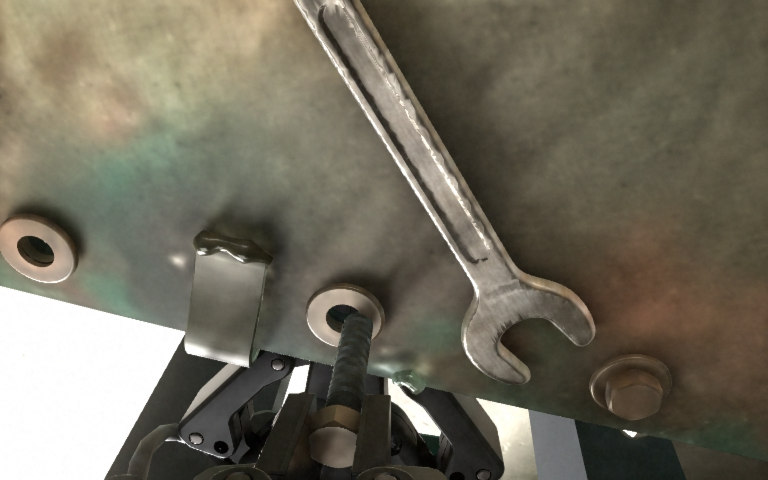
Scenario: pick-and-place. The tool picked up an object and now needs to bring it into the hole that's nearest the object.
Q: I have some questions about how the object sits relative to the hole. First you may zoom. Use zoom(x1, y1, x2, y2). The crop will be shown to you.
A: zoom(270, 250, 420, 400)
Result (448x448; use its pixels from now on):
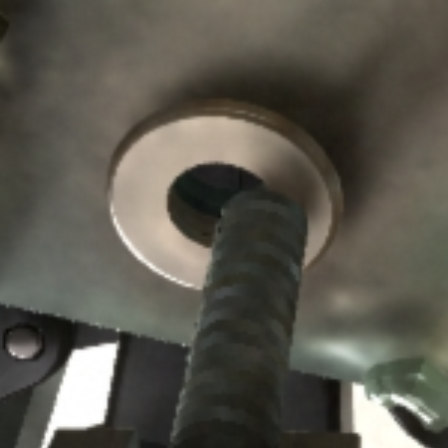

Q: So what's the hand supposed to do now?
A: Move the object 4.4 mm left. Then push it straight in.
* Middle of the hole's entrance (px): [221, 206]
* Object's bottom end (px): [264, 220]
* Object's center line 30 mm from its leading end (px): [224, 438]
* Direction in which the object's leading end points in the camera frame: [0.08, -0.52, 0.85]

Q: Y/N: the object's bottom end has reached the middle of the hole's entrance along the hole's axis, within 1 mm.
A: Yes
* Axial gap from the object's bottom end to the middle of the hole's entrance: 0.4 mm
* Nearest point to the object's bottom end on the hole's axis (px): [221, 209]
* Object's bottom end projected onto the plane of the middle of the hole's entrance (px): [264, 218]
